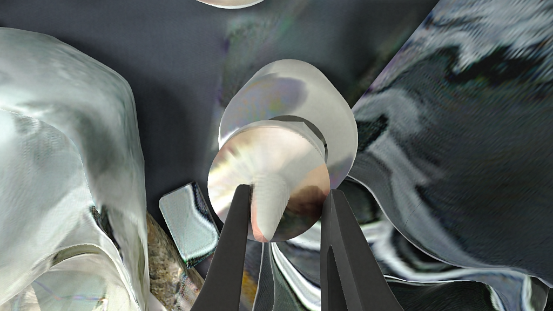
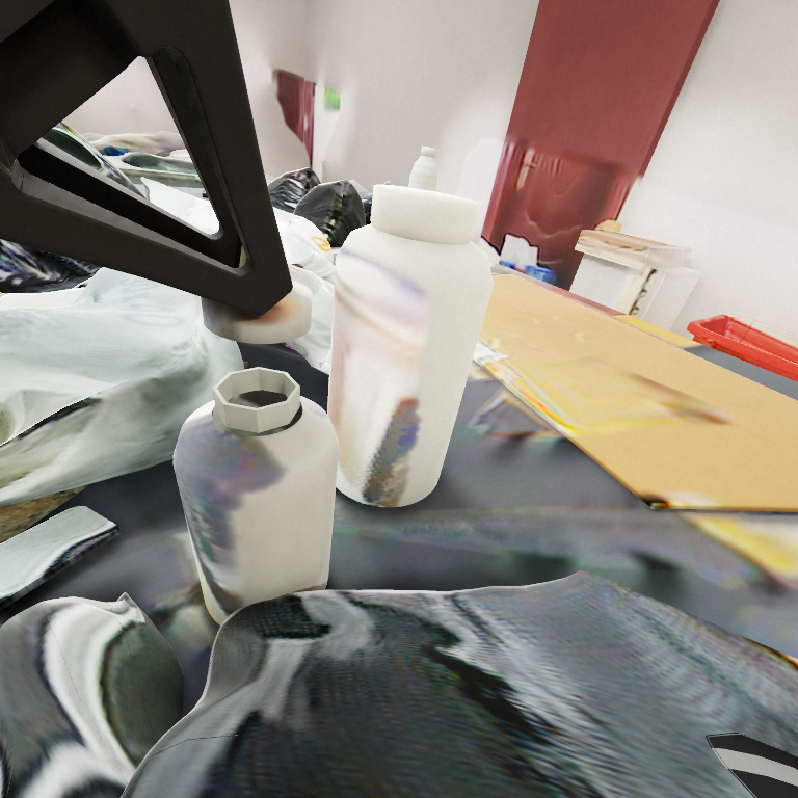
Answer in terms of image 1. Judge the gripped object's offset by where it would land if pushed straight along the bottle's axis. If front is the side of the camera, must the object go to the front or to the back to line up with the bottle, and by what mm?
To the back, 4.1 mm.
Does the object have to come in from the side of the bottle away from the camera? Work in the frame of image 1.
No
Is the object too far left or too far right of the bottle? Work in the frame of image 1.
left
